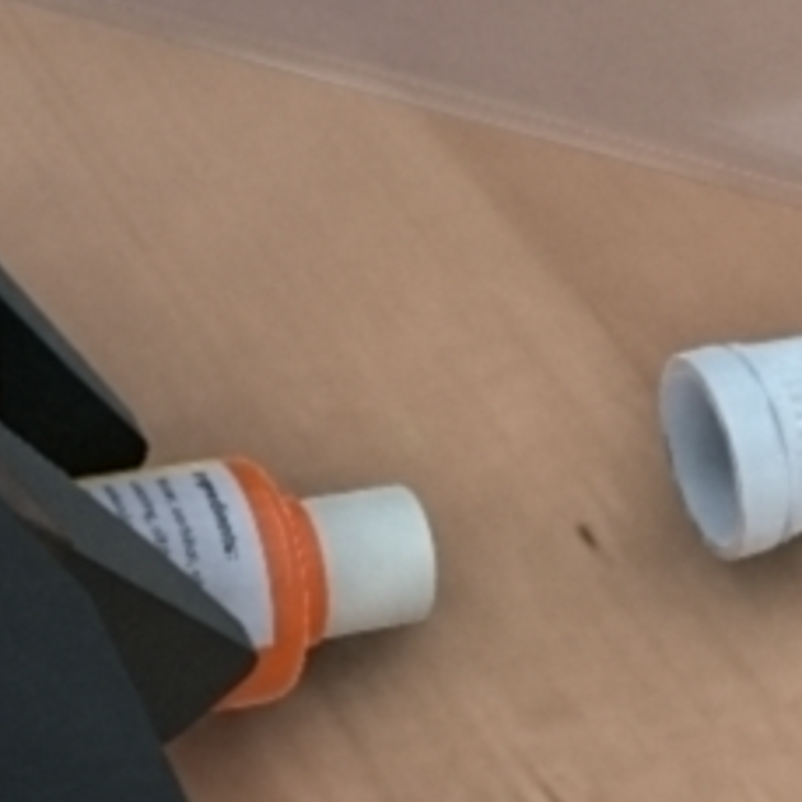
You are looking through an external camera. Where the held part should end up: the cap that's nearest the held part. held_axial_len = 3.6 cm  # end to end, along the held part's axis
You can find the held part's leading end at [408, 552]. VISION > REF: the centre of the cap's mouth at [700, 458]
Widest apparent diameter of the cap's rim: 178 px
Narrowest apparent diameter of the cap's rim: 56 px
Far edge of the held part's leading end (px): [384, 558]
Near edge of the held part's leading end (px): [432, 547]
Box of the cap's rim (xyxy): [665, 372, 737, 544]
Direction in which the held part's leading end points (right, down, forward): [0.85, -0.15, 0.51]
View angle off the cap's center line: 72°
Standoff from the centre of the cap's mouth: 24.2 mm
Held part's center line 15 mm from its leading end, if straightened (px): [221, 604]
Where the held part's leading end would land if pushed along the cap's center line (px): [691, 474]
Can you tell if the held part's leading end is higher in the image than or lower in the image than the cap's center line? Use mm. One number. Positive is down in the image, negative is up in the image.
1.0
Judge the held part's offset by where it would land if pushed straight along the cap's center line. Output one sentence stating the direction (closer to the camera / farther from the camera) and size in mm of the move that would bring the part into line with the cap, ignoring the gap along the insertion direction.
Move it 3.4 mm closer to the camera.
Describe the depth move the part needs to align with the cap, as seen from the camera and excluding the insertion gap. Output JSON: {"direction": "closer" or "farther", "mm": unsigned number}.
{"direction": "closer", "mm": 3.4}
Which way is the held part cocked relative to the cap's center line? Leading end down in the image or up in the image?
Down
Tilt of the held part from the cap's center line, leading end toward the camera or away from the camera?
Away
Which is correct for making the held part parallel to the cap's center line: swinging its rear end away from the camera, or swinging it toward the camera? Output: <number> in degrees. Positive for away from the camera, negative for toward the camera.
9
